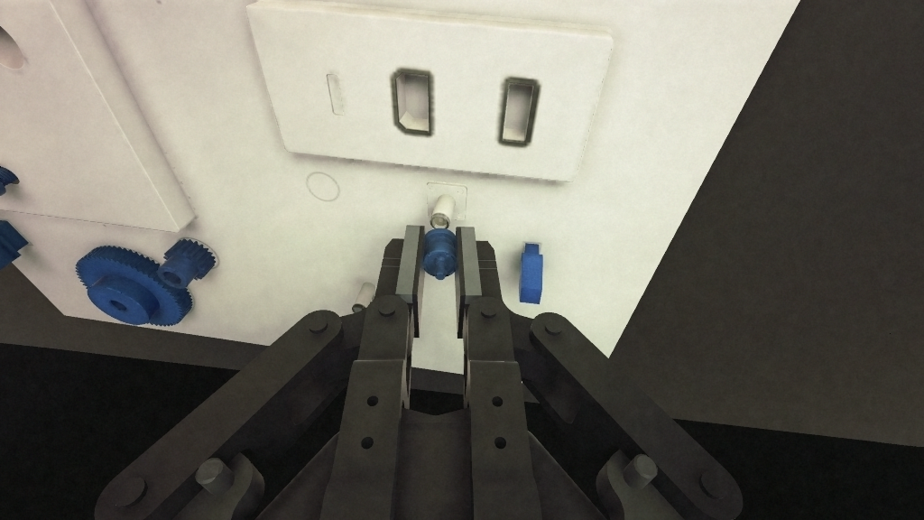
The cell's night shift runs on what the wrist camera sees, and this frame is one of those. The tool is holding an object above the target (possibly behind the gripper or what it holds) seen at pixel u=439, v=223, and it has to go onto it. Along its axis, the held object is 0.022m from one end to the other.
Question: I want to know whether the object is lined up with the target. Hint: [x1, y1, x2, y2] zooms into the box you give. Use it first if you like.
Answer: [390, 200, 490, 300]
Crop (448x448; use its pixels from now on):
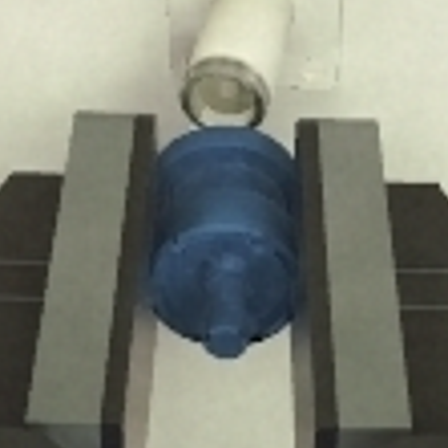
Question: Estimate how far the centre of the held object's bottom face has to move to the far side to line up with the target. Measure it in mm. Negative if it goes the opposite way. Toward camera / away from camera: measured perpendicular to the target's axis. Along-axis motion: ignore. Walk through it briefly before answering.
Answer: Leading end at (225, 184), target at (222, 103)
Gap along the axis ≈ 7.4 mm
Pushed straight on, it lands at (239, 134)
Its miss has a component of 25.2 px to the far side
Scale that way ≈ 8.5 px/mm
Offset = 25.2 / 8.5 = 3.0 mm
So: -3.0
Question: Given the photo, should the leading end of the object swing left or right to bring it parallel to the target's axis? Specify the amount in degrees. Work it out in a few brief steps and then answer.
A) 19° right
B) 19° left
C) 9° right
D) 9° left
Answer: Leading end at (225, 184)
20 mm back along its center line: (223, 330)
If it were straight, that would be at (182, 339)
The difference has a component of 37.1 px right
At about 12.26 px/mm, that's 37.1 / 12.26 = 3.0 mm
Its rear end leans asin(3.0 / 20) = 9° that way, so its leading end points left
So: C
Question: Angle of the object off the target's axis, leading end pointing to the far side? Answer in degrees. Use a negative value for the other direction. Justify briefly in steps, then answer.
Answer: Leading end at (225, 184)
20 mm back along its center line: (223, 330)
If it were straight, that would be at (182, 339)
The difference has a component of 16.6 px to the near side
At about 8.65 px/mm, that's 16.6 / 8.65 = 1.9 mm
Its rear end leans asin(1.9 / 20) = 5° that way, so its leading end points to the far side
So: 5
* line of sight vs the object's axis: 36°
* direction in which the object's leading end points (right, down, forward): [-0.04, -0.63, 0.78]
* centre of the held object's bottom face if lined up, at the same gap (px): (207, 153)
